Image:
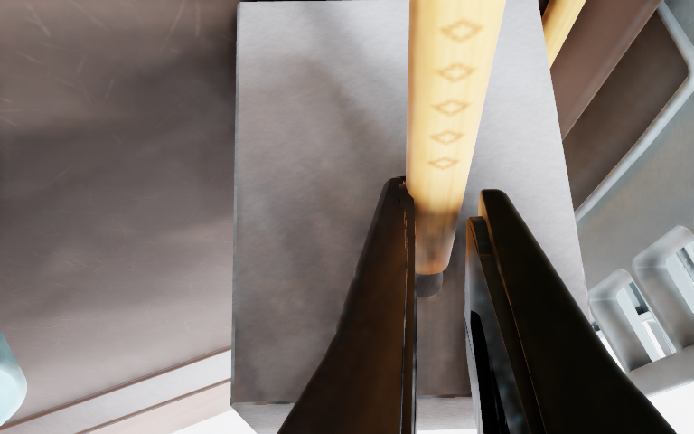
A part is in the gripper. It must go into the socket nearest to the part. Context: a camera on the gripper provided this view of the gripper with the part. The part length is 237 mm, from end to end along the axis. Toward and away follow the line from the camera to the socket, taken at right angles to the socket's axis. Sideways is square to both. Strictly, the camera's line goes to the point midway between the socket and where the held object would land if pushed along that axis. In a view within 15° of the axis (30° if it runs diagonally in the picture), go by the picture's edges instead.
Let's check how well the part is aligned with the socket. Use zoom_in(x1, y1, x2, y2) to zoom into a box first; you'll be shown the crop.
zoom_in(360, 180, 490, 310)
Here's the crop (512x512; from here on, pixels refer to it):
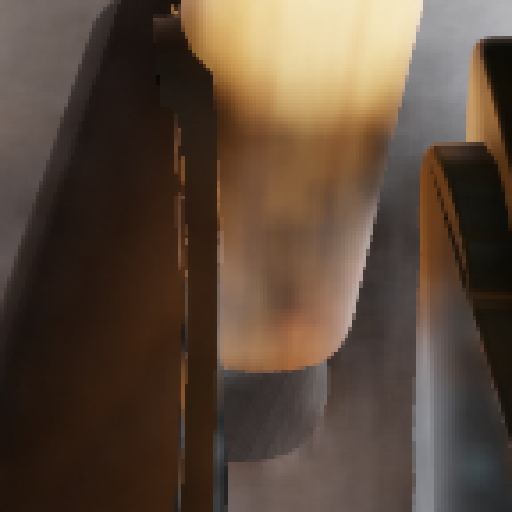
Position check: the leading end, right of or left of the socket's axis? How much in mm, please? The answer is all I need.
Right, 0.2 mm
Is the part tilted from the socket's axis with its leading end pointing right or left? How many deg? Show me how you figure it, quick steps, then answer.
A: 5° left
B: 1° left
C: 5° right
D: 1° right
Leading end at (263, 299)
10 mm back along its center line: (274, 210)
If it were straight, that would be at (299, 215)
The difference has a component of 25.5 px left
At about 26.87 px/mm, that's 25.5 / 26.87 = 0.9 mm
Its rear end leans asin(0.9 / 10) = 5° that way, so its leading end points right
Final answer: C
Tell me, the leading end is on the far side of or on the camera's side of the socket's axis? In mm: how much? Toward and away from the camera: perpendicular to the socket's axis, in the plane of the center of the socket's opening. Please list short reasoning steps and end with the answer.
Leading end at (263, 299), socket at (229, 366)
Gap along the axis ≈ 2.7 mm
Pushed straight in, it lands at (254, 320)
Its miss has a component of 52.2 px away from the camera
Scale that way ≈ 22.77 px/mm
Offset = 52.2 / 22.77 = 2.3 mm
Final answer: Far side, 2.3 mm
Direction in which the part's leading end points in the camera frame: [0.06, 0.39, 0.92]
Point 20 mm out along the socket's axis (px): (301, 197)
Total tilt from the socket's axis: 6°
